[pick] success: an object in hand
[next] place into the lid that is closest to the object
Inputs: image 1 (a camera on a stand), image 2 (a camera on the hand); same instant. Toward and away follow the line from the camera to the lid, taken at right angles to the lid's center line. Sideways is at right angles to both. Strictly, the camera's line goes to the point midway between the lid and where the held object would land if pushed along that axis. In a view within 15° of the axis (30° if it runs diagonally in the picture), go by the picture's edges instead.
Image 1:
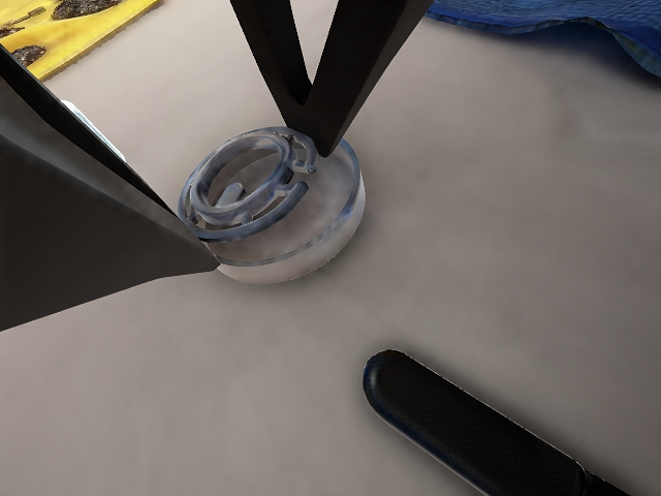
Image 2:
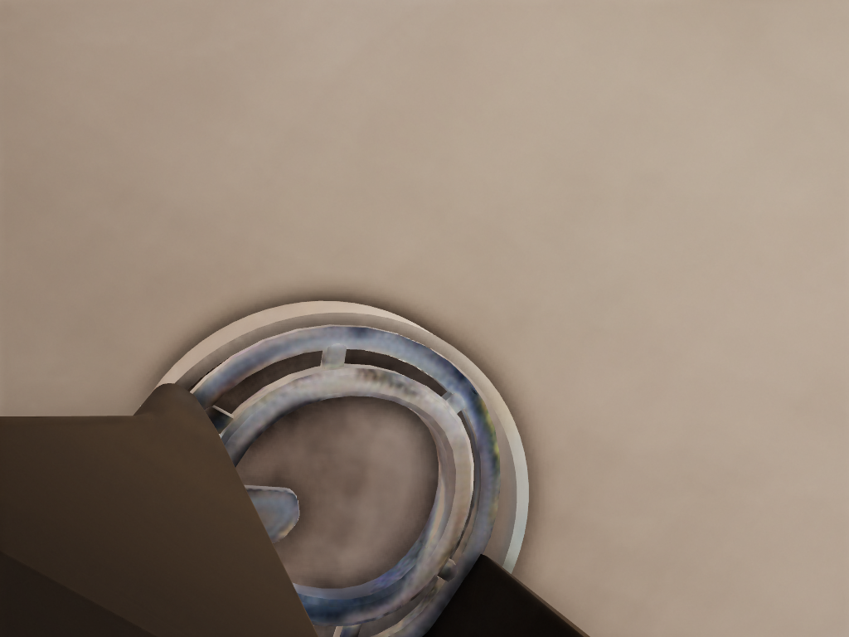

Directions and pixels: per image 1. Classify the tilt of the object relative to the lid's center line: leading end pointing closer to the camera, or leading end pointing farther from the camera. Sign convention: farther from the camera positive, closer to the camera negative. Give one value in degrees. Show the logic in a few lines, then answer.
If it were straight, the object would be seen about 51° from end-on
It's seen about 57° from end-on
Its back end leans 57 - 51 = 6° farther from the camera, so its leading end points closer to the camera
Answer: -6
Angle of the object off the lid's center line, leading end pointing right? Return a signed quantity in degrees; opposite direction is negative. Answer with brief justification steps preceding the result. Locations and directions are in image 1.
Leading end at (250, 181)
10 mm back along its center line: (229, 149)
If it were straight, that would be at (232, 151)
The difference has a component of 1.8 px left
At about 4.34 px/mm, that's 1.8 / 4.34 = 0.4 mm
Its back end leans asin(0.4 / 10) = 2° that way, so its leading end points right
Answer: 2
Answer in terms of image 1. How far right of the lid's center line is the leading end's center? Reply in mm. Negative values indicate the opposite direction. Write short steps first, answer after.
Leading end at (250, 181), lid at (269, 187)
Gap along the axis ≈ 3.8 mm
Pushed straight in, it lands at (256, 191)
Its miss has a component of 13.1 px left
Scale that way ≈ 3.87 px/mm
Offset = 13.1 / 3.87 = 3.4 mm
Answer: -3.4
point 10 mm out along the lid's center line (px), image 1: (253, 159)
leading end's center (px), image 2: (329, 503)
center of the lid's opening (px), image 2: (332, 518)
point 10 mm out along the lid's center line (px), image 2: (350, 556)
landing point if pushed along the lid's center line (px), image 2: (323, 490)
